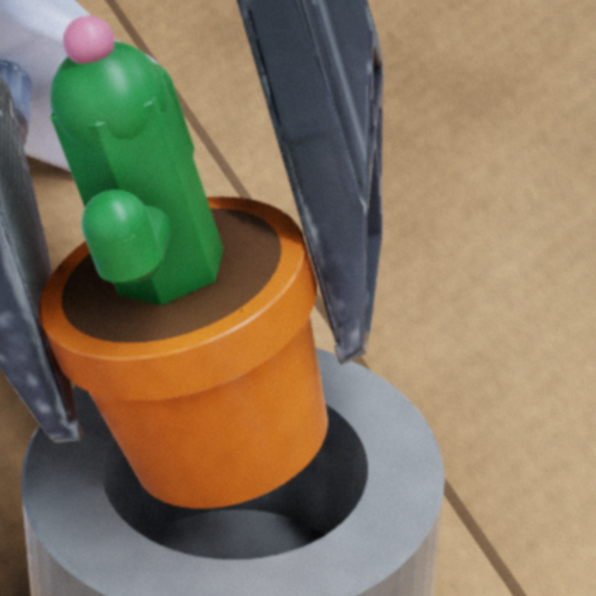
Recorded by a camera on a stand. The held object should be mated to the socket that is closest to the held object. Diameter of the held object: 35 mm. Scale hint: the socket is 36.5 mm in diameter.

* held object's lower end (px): [232, 442]
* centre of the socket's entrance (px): [236, 465]
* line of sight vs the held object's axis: 53 degrees
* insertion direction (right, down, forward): [-0.10, 0.77, 0.63]
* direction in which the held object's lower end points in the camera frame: [0.18, 0.77, 0.61]
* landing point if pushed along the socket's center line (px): [232, 464]
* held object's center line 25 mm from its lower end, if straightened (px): [232, 298]
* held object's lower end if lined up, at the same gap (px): [236, 443]
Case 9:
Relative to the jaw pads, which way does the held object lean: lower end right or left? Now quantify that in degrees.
1 degree left
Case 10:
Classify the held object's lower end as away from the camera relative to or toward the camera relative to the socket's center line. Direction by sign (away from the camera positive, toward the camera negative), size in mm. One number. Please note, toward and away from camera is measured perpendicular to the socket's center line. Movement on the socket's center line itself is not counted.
0
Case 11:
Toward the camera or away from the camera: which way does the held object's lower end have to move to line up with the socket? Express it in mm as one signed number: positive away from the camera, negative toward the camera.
0
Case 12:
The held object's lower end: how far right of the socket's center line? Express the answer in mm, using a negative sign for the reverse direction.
-1
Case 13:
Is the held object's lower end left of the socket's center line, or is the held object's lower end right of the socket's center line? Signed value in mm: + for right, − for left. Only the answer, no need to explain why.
-1
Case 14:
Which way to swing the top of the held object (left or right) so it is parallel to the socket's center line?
right
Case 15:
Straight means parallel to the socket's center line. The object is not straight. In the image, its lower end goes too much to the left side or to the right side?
right
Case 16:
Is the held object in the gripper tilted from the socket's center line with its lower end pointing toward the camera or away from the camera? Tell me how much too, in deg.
3 degrees toward
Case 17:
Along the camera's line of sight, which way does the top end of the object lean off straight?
Away from the camera
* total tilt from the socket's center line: 16 degrees
